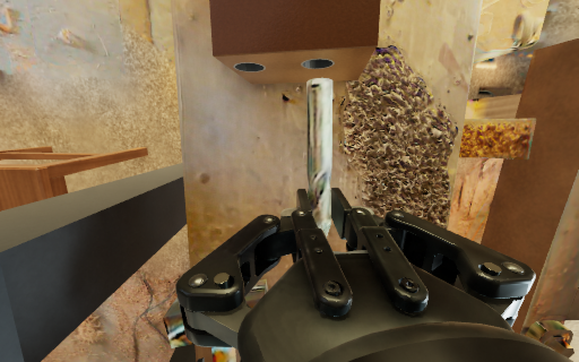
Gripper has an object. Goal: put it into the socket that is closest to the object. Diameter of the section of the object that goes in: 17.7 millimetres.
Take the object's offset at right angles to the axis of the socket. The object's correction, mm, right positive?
-1.7 mm

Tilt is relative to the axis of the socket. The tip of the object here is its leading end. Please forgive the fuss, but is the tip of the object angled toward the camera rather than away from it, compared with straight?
No

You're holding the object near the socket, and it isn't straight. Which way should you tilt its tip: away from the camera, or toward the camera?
toward
